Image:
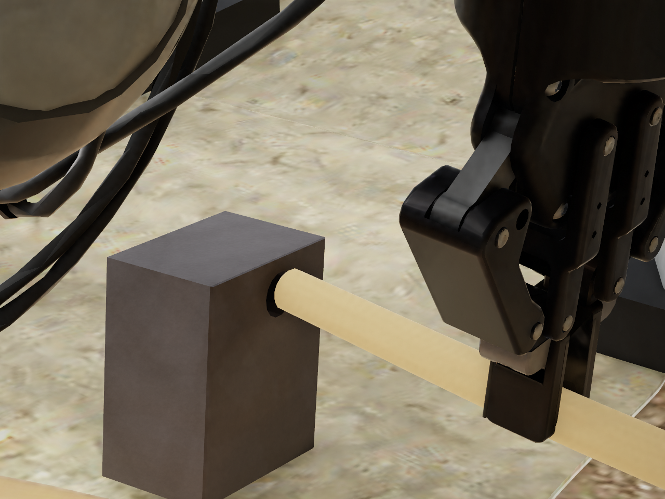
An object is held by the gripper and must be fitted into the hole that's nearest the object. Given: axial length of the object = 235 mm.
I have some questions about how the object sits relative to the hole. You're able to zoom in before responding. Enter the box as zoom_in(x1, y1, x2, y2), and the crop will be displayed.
zoom_in(200, 170, 420, 390)
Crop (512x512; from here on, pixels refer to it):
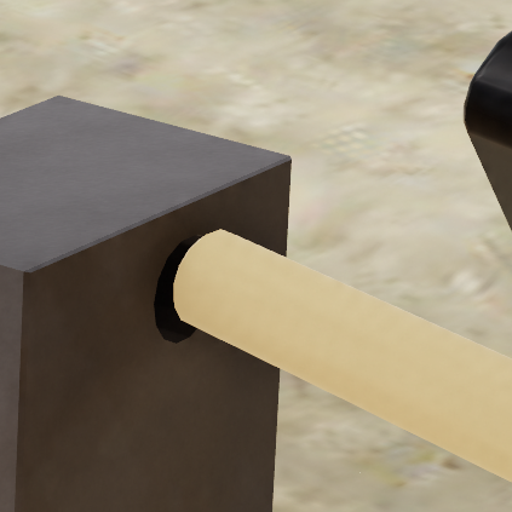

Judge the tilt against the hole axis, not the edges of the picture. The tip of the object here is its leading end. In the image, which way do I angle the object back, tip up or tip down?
Tip down

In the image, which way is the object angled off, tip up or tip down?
Tip up

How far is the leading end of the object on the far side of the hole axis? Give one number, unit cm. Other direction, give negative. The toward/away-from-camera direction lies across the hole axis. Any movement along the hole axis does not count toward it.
-0.3

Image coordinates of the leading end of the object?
[199, 273]

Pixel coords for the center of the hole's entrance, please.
[186, 288]

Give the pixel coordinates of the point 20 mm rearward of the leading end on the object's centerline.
[315, 323]

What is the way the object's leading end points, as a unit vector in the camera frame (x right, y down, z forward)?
[-0.80, -0.33, 0.50]

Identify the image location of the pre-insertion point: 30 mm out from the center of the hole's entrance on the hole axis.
[368, 339]

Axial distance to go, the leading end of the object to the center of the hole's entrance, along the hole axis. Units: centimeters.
0.3 cm

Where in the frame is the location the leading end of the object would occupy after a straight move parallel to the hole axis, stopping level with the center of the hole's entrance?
[181, 268]
